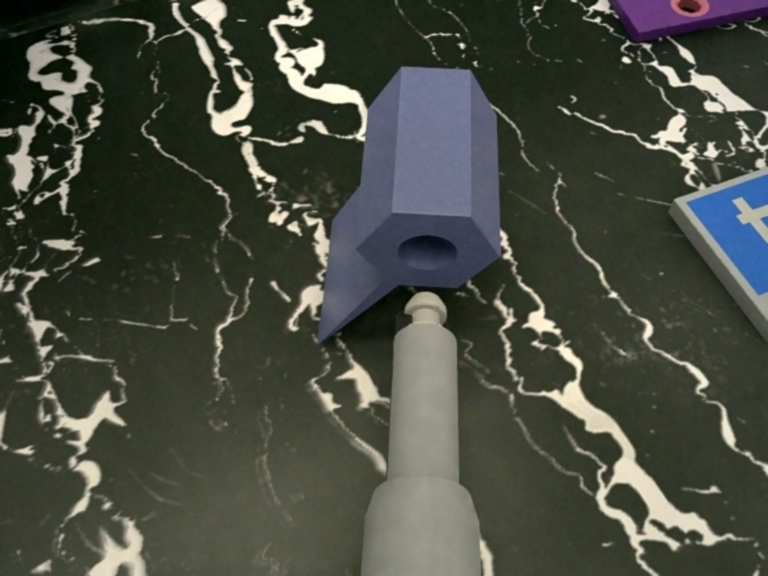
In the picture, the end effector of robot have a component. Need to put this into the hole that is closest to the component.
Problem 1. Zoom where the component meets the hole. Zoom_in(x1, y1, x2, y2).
zoom_in(240, 166, 650, 576)
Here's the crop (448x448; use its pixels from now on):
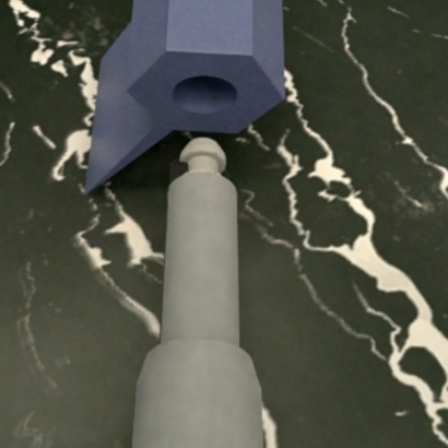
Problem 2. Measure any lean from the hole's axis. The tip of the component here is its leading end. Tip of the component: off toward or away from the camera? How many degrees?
Away, 10°
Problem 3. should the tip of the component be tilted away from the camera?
no
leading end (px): (202, 147)
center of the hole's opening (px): (204, 95)
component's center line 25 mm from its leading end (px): (201, 232)
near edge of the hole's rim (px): (205, 75)
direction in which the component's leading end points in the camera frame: [0.05, -0.74, 0.67]
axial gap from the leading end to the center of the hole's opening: 1.54 cm
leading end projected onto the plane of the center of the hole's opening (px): (204, 95)
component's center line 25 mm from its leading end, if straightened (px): (199, 241)
